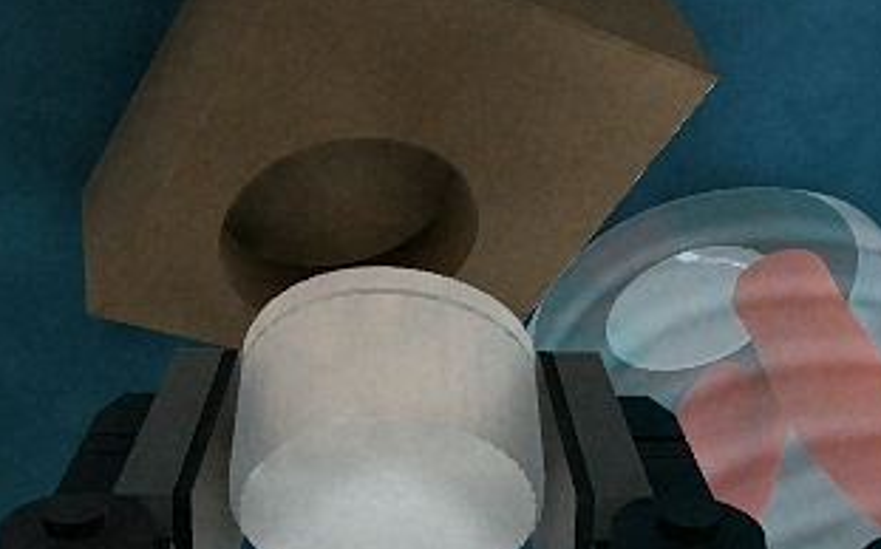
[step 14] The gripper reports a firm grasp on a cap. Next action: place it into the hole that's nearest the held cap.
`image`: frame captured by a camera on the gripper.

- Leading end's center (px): (389, 362)
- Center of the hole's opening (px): (351, 237)
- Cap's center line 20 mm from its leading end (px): (388, 510)
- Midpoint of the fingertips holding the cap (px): (387, 456)
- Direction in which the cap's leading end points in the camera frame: [-0.01, -0.67, 0.74]
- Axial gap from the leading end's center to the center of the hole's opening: 27 mm
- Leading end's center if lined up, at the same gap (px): (390, 395)
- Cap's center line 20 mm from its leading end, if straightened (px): (426, 508)
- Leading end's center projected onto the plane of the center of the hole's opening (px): (349, 205)

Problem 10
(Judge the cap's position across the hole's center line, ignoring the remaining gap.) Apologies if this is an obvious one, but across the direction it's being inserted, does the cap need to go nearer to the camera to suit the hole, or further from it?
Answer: further

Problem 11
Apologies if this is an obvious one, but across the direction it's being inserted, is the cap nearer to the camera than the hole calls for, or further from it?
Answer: nearer

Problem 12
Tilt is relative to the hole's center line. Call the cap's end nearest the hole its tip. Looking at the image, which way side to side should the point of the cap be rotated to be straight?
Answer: Left
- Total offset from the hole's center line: 6 mm
